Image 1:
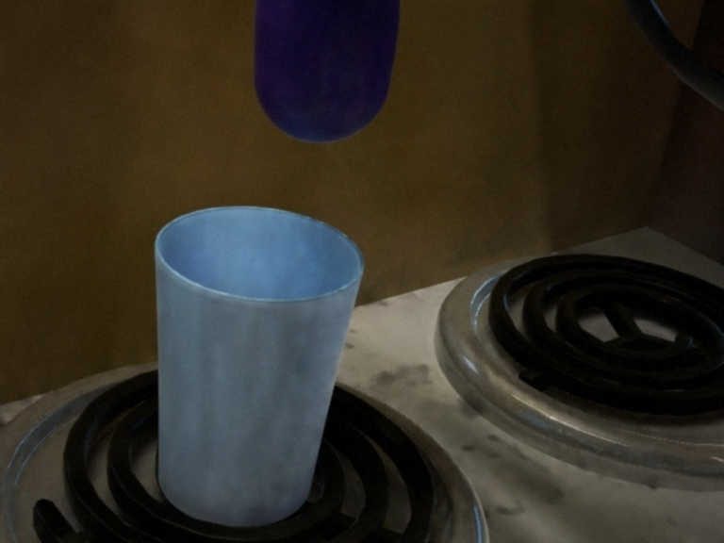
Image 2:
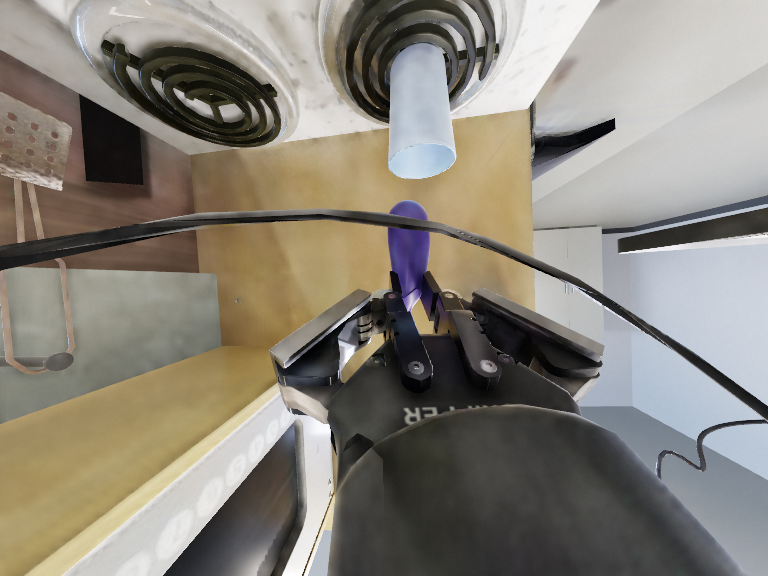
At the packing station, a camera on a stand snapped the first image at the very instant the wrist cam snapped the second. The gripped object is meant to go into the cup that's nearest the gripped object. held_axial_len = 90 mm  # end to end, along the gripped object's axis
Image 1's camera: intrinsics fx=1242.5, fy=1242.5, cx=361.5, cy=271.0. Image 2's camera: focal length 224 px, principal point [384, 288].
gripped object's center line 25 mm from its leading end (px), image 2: [407, 235]
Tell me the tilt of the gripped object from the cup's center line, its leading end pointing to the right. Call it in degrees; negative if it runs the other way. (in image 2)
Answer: +1
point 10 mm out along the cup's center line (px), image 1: [265, 211]
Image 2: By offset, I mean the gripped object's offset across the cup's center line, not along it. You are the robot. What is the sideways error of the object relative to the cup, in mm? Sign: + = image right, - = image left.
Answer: -12 mm
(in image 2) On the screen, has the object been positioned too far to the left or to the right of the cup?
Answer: It has been positioned too far to the left.
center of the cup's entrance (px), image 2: [421, 163]
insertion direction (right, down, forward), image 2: [-0.05, -1.00, -0.03]
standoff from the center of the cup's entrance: 26 mm
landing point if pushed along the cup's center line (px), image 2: [404, 164]
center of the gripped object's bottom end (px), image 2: [406, 200]
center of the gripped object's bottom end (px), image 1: [317, 141]
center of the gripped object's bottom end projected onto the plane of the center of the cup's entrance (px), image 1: [304, 242]
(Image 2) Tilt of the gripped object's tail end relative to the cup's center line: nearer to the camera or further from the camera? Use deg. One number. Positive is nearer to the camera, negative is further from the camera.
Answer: -6
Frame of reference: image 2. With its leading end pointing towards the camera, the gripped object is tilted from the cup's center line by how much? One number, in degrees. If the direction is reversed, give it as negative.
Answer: +6
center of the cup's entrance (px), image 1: [260, 250]
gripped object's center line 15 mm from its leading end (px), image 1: [321, 76]
